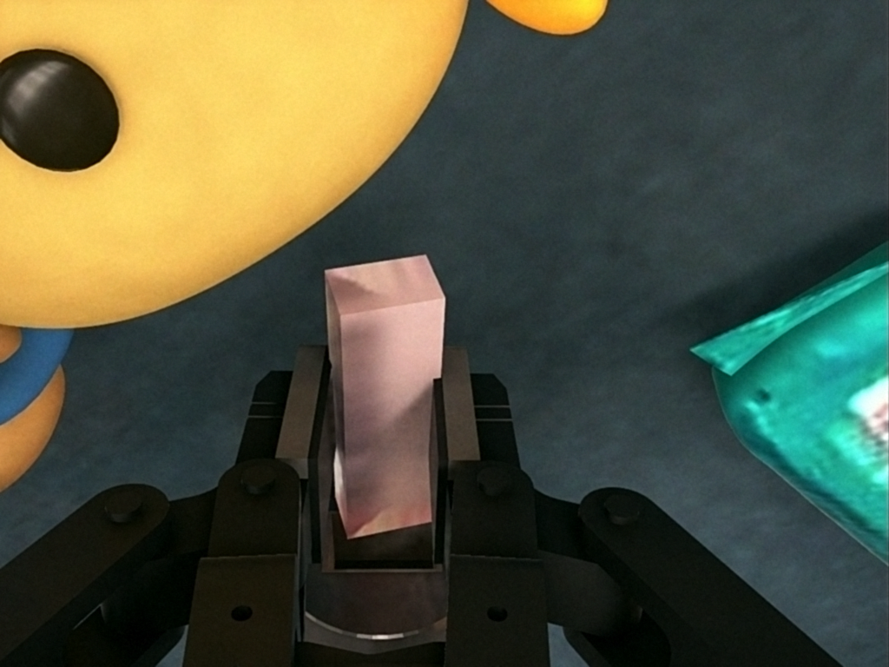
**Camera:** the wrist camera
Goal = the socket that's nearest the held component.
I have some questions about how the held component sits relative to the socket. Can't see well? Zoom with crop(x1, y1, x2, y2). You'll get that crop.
crop(150, 277, 540, 667)
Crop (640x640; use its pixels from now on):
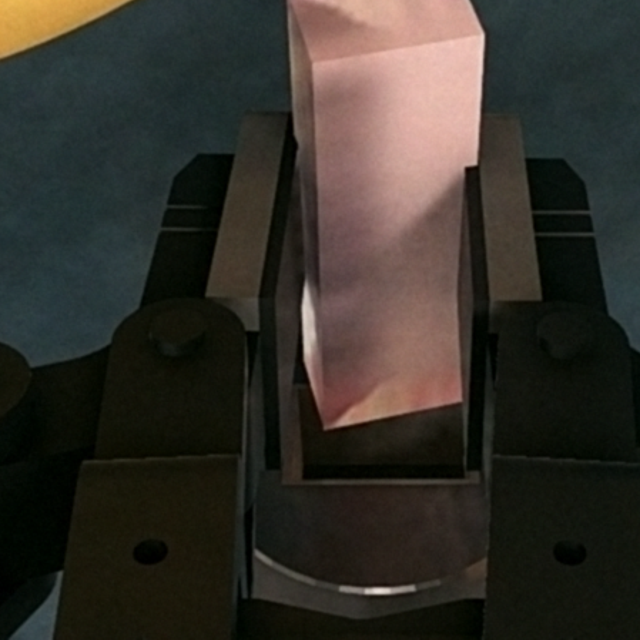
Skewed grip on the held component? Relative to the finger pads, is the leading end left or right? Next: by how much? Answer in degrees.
0°
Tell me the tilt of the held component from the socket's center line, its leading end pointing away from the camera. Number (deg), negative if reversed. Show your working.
If it were straight, the held component would be seen about 39° from end-on
It's seen about 33° from end-on
Its back end leans 39 - 33 = 6° towards the camera, so its leading end points away from the camera
Answer: +6
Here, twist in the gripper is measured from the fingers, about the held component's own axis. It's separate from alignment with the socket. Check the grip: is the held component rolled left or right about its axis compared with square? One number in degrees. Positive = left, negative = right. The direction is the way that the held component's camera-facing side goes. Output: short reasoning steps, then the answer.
Across its leading end, its midline runs from (313, 399) to (454, 366)
Square in the fingers, that would run from (312, 382) to (457, 384)
So it's rolled about 16° right
Answer: -16
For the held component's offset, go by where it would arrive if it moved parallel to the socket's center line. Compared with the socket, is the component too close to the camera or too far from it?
Too far
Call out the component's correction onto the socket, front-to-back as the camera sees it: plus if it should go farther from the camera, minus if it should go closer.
-5.9 mm
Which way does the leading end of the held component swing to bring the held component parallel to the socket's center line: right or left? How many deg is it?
1° right
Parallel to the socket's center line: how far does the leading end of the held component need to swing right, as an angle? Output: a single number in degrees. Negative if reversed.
+1
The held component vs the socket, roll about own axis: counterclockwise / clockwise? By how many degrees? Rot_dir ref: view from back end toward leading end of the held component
16° counterclockwise
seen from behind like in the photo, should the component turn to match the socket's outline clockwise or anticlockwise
clockwise
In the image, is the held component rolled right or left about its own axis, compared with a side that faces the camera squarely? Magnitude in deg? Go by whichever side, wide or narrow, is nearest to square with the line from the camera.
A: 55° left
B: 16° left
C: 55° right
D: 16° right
D
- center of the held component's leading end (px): (384, 383)
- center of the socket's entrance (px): (381, 432)
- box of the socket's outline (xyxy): [290, 388, 470, 479]
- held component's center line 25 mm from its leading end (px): (386, 266)
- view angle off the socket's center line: 38°
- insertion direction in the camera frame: [-0.03, 0.76, 0.65]
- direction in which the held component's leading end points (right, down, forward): [-0.05, 0.69, 0.72]
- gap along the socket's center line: 2.7 mm
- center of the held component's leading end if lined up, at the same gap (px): (381, 419)
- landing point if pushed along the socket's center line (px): (385, 396)
